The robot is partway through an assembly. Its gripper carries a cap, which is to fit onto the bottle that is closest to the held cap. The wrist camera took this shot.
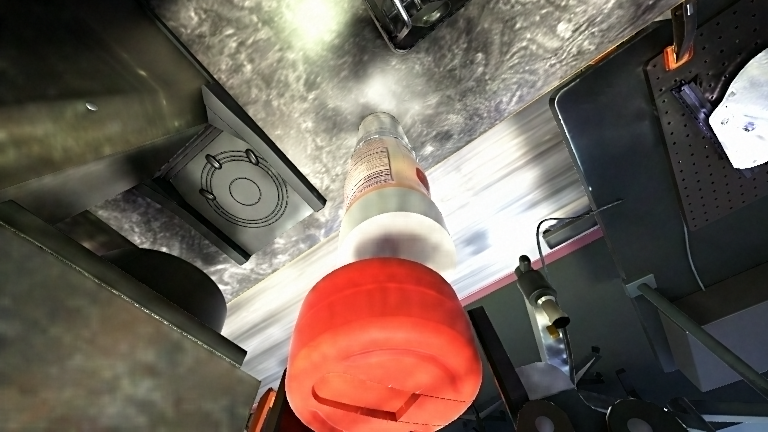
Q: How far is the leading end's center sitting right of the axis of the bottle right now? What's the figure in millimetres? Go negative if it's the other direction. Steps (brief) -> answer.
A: Leading end at [380, 323], bottle at [397, 267]
Gap along the axis ≈ 31.0 mm
Pushed straight on, it lands at [379, 277]
Its miss has a component of 18.6 px left
Scale that way ≈ 1.83 px/mm
Offset = 18.6 / 1.83 = 10.2 mm
So: -10.2

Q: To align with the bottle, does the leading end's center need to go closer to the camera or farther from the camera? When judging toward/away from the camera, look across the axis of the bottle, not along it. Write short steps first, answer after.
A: Leading end at [380, 323], bottle at [397, 267]
Gap along the axis ≈ 31.0 mm
Pushed straight on, it lands at [379, 277]
Its miss has a component of 8.8 px farther from the camera
Scale that way ≈ 1.43 px/mm
Offset = 8.8 / 1.43 = 6.2 mm
So: closer

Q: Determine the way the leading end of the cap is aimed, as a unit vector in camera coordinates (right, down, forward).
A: [-0.06, -0.47, 0.88]

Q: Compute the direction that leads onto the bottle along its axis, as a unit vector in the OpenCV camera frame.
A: [-0.03, -0.47, 0.88]
